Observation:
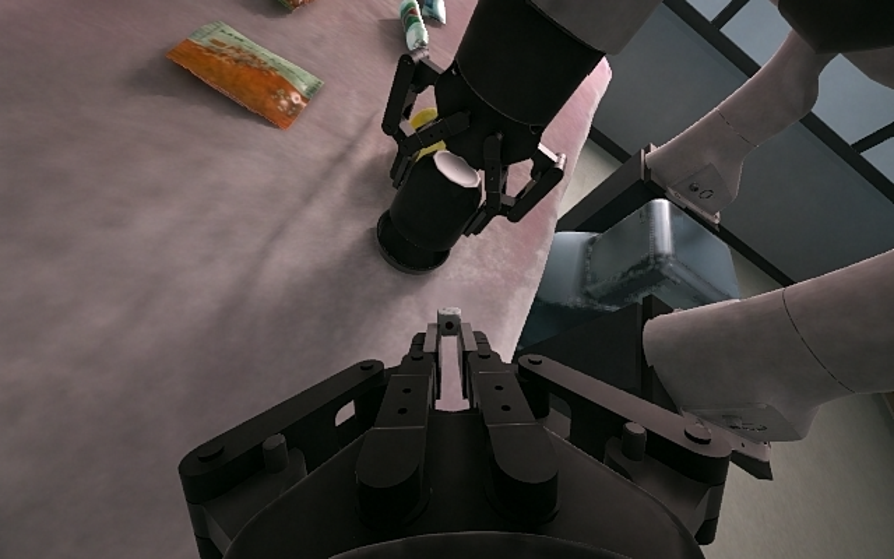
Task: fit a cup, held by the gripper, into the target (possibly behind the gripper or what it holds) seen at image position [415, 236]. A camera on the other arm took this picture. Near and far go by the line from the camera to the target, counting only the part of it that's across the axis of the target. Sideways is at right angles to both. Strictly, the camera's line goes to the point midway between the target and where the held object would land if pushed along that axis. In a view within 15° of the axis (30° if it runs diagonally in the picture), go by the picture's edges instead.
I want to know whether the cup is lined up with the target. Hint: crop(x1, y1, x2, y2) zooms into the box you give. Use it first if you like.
crop(320, 120, 500, 300)
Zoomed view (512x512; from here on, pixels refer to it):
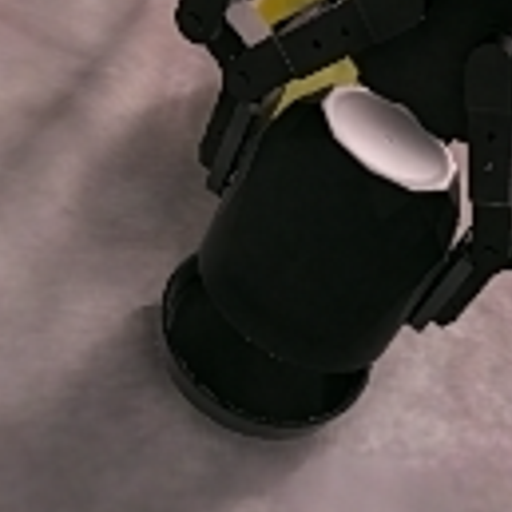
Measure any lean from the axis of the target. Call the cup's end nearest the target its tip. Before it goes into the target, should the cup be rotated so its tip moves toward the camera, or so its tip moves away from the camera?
It should be rotated so its tip moves away from the camera.
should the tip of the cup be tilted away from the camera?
yes
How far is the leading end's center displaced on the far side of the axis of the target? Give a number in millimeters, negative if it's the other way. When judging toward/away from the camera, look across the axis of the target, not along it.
4.7
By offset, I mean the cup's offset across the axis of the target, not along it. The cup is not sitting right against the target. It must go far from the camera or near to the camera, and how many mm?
Near to the camera, by 4.7 mm.
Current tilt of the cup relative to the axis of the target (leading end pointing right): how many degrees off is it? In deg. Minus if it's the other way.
-1
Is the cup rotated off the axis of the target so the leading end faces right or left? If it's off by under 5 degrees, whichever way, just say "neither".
neither
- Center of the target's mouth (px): (272, 329)
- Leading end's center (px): (299, 288)
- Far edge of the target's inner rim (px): (310, 262)
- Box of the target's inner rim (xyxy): [168, 243, 366, 419]
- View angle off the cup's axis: 51 degrees
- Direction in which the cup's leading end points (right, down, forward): [-0.46, 0.54, 0.71]
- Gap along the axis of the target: 21.9 mm
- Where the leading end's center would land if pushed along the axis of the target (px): (280, 322)
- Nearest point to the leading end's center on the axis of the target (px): (291, 294)
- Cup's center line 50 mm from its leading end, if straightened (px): (354, 192)
